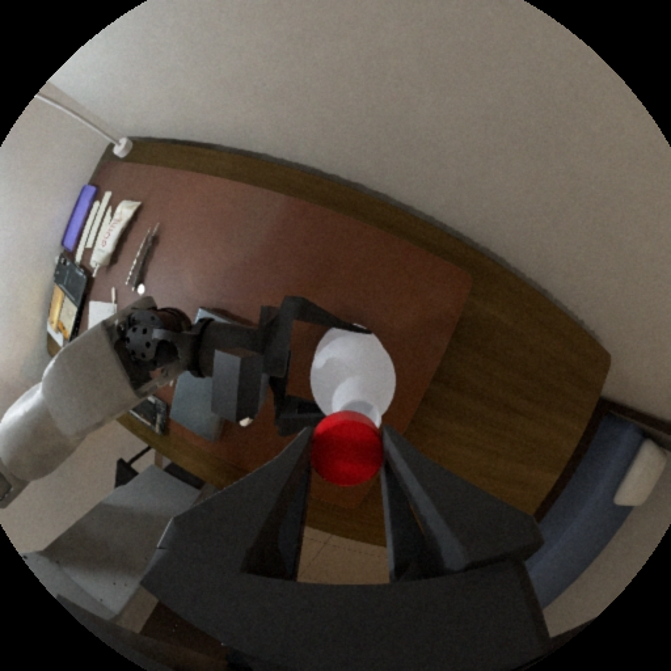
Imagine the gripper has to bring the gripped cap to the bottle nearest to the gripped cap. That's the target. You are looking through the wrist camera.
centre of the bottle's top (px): [359, 419]
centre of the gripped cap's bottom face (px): [346, 442]
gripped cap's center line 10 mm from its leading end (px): [347, 450]
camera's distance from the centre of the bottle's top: 14.9 cm
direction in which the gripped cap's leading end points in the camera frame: [0.02, 0.03, 1.00]
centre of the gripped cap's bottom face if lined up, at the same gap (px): [362, 441]
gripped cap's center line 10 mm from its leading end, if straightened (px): [347, 452]
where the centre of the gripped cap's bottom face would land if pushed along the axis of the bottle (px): [345, 420]
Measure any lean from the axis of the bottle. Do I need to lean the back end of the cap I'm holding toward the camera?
No.
